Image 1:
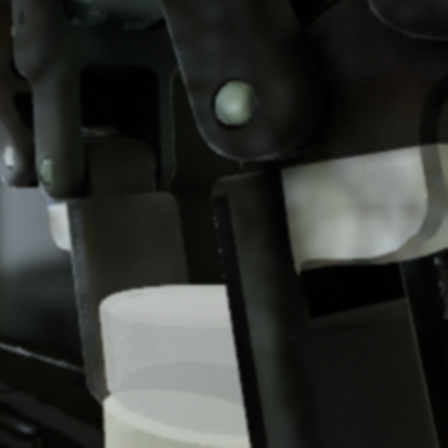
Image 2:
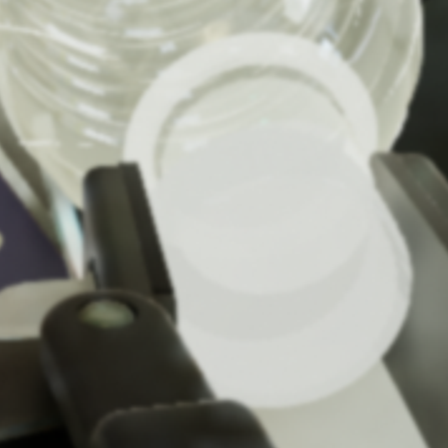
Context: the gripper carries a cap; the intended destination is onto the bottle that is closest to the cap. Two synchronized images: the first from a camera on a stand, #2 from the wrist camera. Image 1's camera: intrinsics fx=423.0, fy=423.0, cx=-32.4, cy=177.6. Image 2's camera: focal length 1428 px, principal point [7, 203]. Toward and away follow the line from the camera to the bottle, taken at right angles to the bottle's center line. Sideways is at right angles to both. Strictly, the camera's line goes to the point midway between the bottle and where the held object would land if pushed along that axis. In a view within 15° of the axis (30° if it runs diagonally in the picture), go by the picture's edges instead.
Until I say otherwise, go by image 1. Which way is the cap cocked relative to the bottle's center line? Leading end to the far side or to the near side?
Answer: far side
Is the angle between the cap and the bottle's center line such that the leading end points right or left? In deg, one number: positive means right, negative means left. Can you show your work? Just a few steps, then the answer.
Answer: Leading end at [208, 389]
10 mm back along its center line: [198, 321]
If it were straight, that would be at [203, 320]
The difference has a component of 4.9 px left
At about 7.4 px/mm, that's 4.9 / 7.4 = 0.7 mm
Its tail end leans asin(0.7 / 10) = 4° that way, so its leading end points right
Answer: 4
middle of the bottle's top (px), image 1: [185, 412]
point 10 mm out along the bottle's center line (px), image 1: [180, 343]
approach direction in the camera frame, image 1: [-0.02, 0.98, -0.18]
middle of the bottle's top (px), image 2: [275, 210]
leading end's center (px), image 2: [258, 244]
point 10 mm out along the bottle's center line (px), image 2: [294, 255]
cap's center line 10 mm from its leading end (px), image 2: [274, 282]
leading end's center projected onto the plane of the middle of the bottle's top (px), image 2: [252, 226]
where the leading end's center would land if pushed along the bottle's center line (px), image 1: [210, 417]
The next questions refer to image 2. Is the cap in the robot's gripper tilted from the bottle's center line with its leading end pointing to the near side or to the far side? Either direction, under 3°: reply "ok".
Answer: far side
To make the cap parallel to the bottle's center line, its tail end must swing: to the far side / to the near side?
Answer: far side
